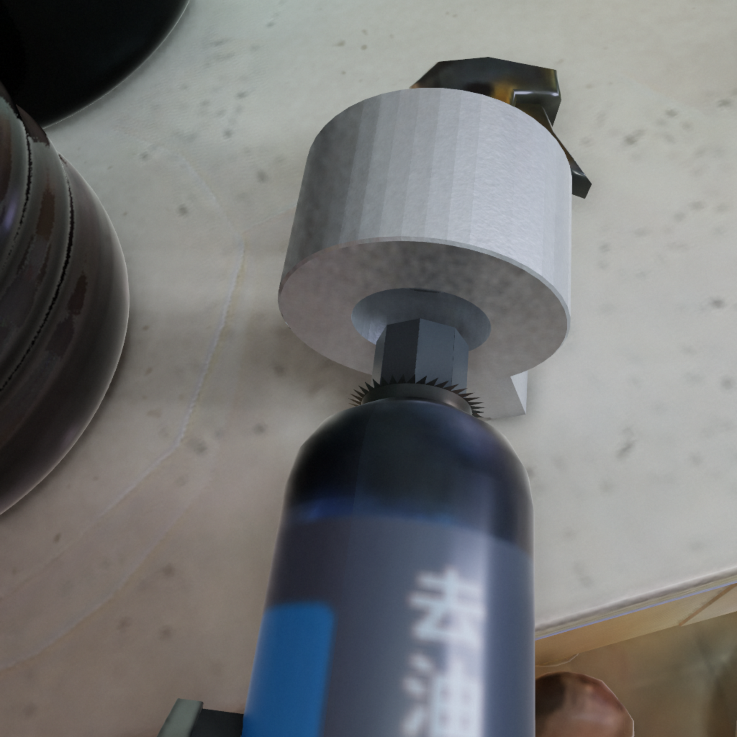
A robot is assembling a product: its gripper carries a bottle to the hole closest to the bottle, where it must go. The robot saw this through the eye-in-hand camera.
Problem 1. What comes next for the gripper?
Swing the bottle's back end 4 degrees farther from the camera, pivoting on its leading end. Move the bottle 0.9 mm left. Then guide it straight in.
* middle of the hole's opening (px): [420, 325]
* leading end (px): [422, 344]
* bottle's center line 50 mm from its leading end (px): [401, 566]
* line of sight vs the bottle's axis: 59 degrees
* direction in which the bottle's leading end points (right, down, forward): [0.11, -0.87, 0.48]
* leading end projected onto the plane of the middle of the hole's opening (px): [424, 325]
